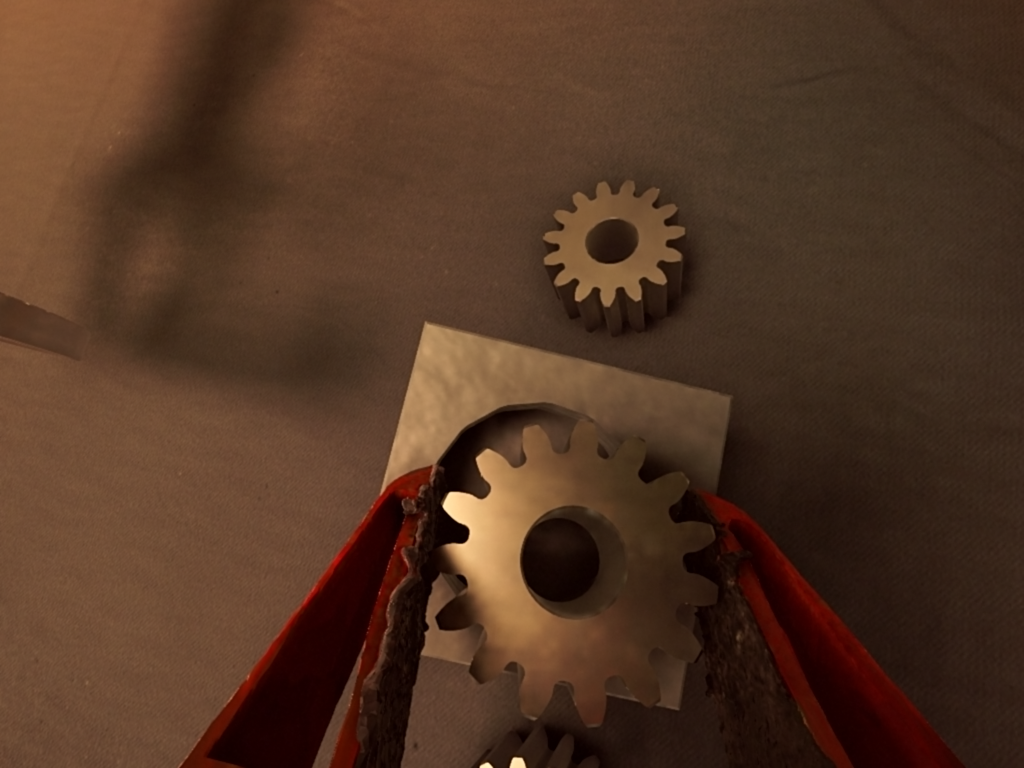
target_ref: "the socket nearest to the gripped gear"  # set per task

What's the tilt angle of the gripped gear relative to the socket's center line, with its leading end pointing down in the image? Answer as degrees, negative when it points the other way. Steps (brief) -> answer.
Leading end at [559, 559]
20 mm back along its center line: [570, 560]
If it were straight, that would be at [580, 583]
The difference has a component of 22.6 px up in the image
At about 6.8 px/mm, that's 22.6 / 6.8 = 3.3 mm
Its rear end leans asin(3.3 / 20) = 9° that way, so its leading end points down in the image
=> 9
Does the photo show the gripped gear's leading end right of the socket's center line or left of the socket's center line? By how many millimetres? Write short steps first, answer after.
Leading end at [559, 559], socket at [536, 512]
Gap along the axis ≈ 4.2 mm
Pushed straight in, it lands at [555, 555]
Its miss has a component of 19.3 px right
Scale that way ≈ 5.06 px/mm
Offset = 19.3 / 5.06 = 3.8 mm
=> Right, 3.8 mm
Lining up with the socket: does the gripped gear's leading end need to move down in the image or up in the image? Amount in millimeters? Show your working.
Leading end at [559, 559], socket at [536, 512]
Gap along the axis ≈ 4.2 mm
Pushed straight in, it lands at [555, 555]
Its miss has a component of 43.2 px down in the image
Scale that way ≈ 5.24 px/mm
Offset = 43.2 / 5.24 = 8.2 mm
=> Up, 8.2 mm
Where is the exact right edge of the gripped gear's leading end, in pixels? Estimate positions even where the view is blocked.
[671, 557]
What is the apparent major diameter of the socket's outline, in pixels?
225 px
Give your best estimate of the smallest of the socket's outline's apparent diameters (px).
218 px
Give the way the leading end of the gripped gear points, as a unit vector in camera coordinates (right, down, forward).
[-0.01, 0.30, 0.96]
